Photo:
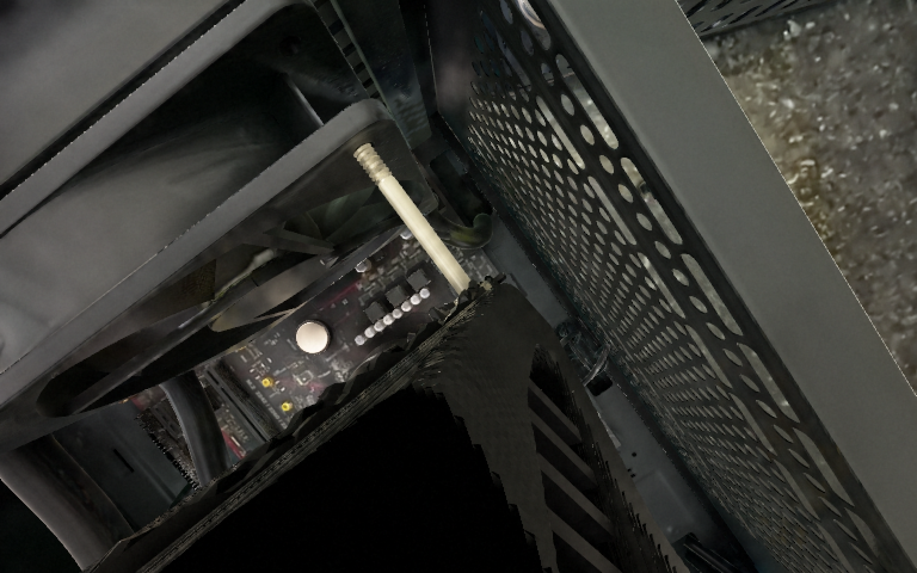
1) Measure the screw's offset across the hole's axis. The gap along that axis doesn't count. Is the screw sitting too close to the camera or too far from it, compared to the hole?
Too close
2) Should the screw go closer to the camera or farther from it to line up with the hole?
Farther
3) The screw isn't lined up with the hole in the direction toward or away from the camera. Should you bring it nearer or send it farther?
Farther
